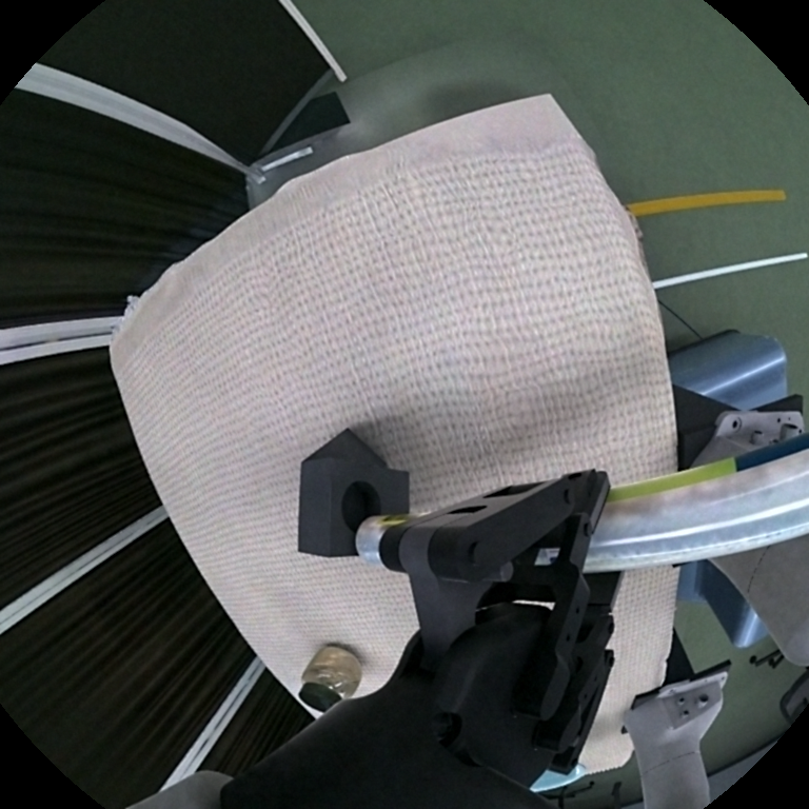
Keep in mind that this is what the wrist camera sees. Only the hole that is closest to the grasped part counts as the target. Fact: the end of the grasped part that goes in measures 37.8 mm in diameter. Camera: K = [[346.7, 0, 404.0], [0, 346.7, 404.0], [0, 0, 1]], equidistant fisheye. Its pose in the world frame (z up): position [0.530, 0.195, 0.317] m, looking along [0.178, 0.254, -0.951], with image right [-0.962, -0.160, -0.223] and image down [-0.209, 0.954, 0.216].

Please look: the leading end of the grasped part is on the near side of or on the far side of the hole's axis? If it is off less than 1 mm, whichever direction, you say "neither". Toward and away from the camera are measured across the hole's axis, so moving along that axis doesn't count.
far side

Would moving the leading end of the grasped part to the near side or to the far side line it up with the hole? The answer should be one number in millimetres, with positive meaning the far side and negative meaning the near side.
-10

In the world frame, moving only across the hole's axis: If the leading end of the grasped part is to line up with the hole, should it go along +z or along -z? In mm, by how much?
5 mm -z

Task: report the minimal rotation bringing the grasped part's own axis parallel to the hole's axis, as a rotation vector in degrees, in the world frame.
[1, -6, -6]

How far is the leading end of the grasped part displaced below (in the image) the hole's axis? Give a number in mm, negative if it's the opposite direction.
25

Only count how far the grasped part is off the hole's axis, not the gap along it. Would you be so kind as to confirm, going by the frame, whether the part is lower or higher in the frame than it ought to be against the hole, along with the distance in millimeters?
Lower, 25 mm

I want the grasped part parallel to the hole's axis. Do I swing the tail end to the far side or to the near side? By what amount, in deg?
8 degrees to the far side

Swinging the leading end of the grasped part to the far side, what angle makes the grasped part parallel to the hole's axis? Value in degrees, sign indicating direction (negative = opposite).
-8

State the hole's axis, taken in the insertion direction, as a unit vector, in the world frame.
[0.81, 0.48, -0.35]

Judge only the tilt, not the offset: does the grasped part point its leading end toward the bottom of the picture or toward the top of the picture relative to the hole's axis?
down

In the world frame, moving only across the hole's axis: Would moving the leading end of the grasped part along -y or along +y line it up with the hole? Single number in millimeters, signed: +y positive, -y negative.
-24

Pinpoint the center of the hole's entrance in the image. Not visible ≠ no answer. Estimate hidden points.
(362, 507)

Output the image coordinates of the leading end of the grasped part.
(375, 540)

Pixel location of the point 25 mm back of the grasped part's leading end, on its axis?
(397, 541)

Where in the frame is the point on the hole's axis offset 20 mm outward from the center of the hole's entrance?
(381, 507)

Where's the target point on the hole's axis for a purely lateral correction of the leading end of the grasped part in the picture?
(366, 507)

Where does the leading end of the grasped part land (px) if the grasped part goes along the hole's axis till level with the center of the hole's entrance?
(371, 540)
